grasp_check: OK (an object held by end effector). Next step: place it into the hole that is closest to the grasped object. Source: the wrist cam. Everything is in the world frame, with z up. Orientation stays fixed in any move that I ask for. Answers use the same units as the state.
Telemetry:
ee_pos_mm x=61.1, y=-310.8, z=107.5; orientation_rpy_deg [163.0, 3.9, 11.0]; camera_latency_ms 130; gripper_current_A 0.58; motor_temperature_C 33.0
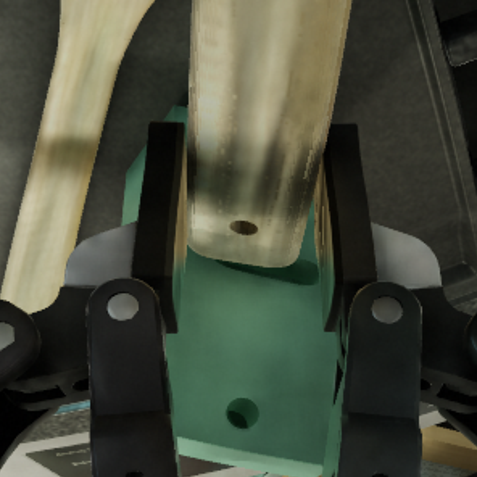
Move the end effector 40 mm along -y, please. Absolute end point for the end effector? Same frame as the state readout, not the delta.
x=61.1, y=-350.8, z=107.5
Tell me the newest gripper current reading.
0.58 A
